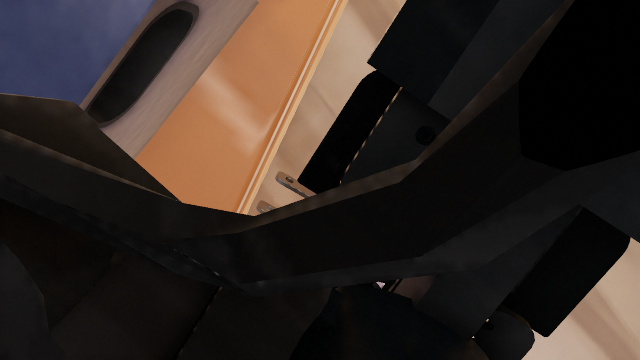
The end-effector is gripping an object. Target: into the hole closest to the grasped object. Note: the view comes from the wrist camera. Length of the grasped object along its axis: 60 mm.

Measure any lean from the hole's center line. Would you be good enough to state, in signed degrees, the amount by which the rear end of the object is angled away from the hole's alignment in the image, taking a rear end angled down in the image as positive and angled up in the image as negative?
-12°
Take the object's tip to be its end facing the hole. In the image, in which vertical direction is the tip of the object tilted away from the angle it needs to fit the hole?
Down
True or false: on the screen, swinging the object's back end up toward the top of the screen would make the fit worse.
True
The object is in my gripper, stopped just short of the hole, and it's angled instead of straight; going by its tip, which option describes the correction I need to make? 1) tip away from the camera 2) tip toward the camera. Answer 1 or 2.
1
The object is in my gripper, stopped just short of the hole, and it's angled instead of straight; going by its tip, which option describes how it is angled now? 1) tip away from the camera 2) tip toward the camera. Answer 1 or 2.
2
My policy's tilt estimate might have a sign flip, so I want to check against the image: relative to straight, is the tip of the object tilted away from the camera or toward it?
The tip is tilted toward the camera.
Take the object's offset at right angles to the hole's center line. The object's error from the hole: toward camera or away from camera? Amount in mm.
Away from camera, 7.3 mm.
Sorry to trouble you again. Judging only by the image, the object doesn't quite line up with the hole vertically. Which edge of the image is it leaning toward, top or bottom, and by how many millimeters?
Bottom, 2.7 mm
